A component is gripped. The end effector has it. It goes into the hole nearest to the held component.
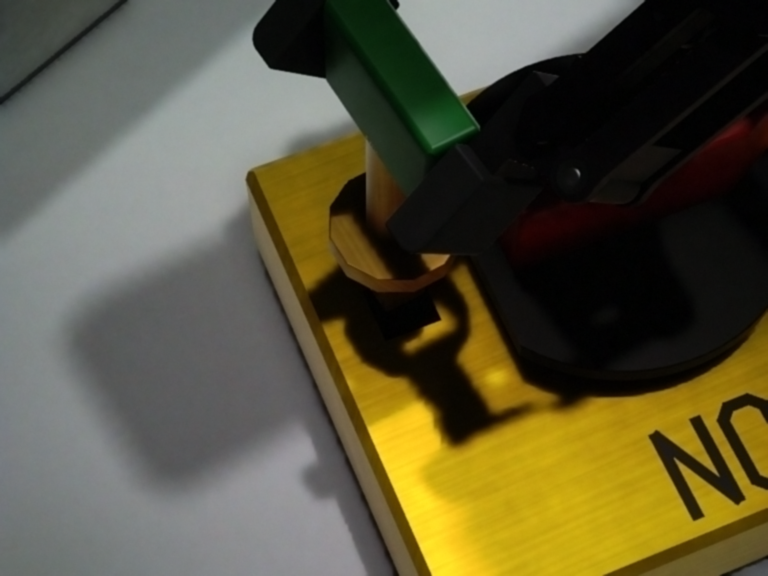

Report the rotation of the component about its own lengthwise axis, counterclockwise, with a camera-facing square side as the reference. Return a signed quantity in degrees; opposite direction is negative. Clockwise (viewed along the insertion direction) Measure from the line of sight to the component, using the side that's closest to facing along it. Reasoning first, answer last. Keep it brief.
Across its lower end, its midline runs from (375,300) to (411,282)
Square to the camera, that would run from (373,290) to (414,291)
So it's rolled about 32° counterclockwise
Answer: +32
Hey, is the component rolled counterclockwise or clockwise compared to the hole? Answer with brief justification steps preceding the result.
Across its lower end, its midline runs from (375,300) to (411,282)
Matched to the hole, that would run from (374,297) to (412,284)
So it's rolled about 8° counterclockwise
Answer: Counterclockwise
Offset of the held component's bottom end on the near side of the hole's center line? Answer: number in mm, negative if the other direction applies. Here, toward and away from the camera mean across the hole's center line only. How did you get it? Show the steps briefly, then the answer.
Lower end at (393,291), hole at (402,305)
Gap along the axis ≈ 0.8 mm
Pushed straight in, it lands at (393,292)
Its miss has a component of 12.7 px to the far side
Scale that way ≈ 4.55 px/mm
Offset = 12.7 / 4.55 = 2.8 mm
Answer: -2.8
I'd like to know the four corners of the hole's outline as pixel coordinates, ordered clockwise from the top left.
(366,292), (416,274), (437,318), (387,337)
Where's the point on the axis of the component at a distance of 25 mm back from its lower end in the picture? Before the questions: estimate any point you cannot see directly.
(395,227)
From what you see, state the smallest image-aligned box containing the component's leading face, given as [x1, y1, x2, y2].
[365, 266, 421, 315]
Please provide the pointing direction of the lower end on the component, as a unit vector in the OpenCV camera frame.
[-0.01, 0.47, 0.88]
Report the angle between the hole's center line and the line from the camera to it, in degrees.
27
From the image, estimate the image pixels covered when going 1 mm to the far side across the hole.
4.6
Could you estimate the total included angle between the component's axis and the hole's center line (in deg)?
1
